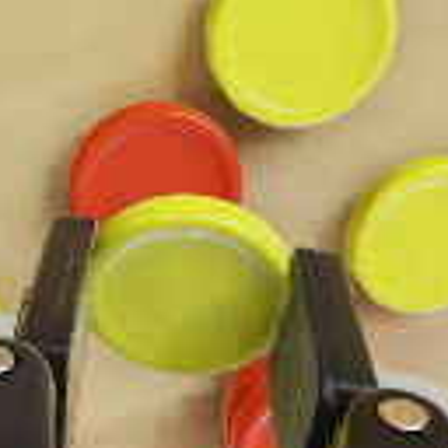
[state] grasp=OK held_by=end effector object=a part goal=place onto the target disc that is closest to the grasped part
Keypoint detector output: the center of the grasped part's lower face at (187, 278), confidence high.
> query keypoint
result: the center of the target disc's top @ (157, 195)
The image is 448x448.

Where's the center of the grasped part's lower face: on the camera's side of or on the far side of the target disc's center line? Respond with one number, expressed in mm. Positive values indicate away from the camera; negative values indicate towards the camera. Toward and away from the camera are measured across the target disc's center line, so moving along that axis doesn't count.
0

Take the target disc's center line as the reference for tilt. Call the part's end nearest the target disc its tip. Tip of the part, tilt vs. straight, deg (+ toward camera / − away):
8.1°

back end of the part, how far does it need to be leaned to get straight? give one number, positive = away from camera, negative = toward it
-8.1°

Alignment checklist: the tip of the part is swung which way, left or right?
right

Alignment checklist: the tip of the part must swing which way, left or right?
left

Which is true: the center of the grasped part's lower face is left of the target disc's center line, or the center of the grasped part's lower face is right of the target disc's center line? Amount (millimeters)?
Right, 1 mm

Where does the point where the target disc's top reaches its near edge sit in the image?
(131, 113)

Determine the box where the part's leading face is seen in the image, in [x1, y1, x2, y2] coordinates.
[83, 192, 294, 353]

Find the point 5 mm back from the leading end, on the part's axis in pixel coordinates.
(185, 300)

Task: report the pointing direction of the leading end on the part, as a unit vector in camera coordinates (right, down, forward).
[0.10, -0.67, 0.74]

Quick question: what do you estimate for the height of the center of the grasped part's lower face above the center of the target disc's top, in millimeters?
31 mm

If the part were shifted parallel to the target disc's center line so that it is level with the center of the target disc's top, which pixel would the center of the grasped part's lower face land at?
(161, 193)

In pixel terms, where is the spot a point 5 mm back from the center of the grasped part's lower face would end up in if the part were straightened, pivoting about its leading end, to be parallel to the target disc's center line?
(192, 295)

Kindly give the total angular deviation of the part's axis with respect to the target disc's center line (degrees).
16.1°
